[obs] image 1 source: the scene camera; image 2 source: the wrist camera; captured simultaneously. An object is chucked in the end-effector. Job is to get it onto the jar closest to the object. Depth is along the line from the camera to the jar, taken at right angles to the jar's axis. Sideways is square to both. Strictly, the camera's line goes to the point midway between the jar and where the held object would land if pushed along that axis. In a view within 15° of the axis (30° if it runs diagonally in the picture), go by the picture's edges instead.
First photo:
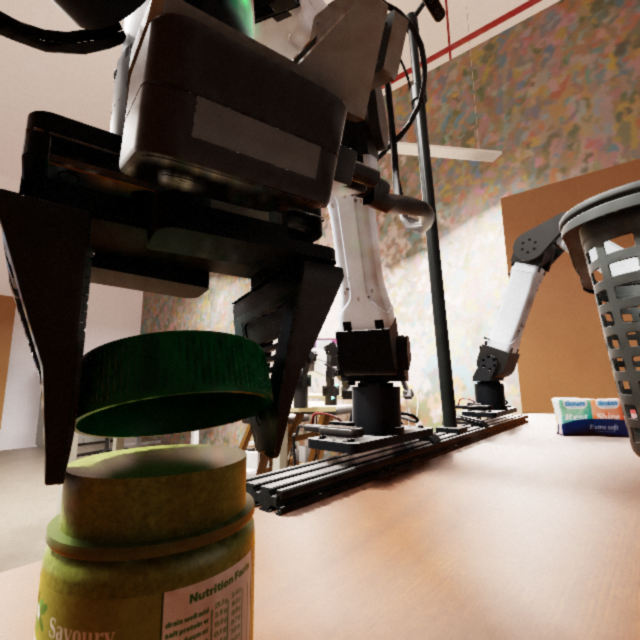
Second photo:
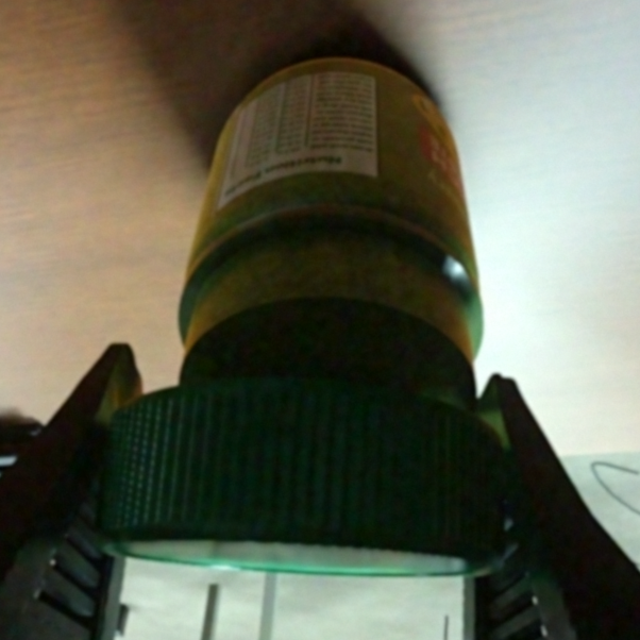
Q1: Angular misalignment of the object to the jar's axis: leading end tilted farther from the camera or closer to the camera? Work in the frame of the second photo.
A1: closer
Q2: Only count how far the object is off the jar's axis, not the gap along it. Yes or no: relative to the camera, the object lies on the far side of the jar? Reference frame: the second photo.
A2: No
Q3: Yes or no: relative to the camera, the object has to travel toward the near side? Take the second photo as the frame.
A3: No
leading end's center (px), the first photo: (180, 417)
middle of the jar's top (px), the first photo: (162, 457)
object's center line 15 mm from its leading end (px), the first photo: (178, 377)
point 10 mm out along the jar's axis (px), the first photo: (164, 428)
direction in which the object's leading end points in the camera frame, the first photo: [0.19, 0.90, -0.38]
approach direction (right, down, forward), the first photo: [0.01, 0.99, -0.17]
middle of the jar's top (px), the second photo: (327, 408)
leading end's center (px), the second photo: (307, 448)
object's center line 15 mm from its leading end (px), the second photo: (301, 533)
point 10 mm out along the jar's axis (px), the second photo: (325, 449)
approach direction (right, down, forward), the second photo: [0.04, -0.82, 0.57]
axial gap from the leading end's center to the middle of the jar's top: 14.3 mm
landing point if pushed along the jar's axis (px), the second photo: (311, 385)
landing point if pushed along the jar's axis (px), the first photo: (178, 459)
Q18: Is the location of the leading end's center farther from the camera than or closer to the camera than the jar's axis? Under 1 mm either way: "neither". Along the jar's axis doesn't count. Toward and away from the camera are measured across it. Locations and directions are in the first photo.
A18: closer
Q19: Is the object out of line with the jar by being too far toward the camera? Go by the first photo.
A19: Yes
